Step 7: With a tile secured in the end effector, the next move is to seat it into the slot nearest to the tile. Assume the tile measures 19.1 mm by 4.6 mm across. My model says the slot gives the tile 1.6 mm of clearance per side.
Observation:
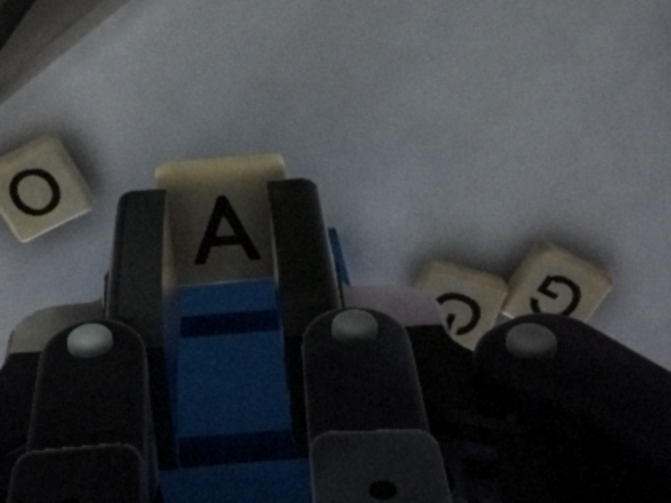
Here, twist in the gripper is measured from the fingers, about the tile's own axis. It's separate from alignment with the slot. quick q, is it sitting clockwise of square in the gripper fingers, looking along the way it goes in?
no
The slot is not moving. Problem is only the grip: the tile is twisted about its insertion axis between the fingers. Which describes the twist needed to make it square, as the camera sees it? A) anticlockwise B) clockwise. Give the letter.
B
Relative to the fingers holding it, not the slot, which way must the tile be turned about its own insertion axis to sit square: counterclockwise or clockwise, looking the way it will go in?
Clockwise
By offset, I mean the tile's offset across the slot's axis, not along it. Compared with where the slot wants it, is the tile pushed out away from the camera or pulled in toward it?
Pulled in
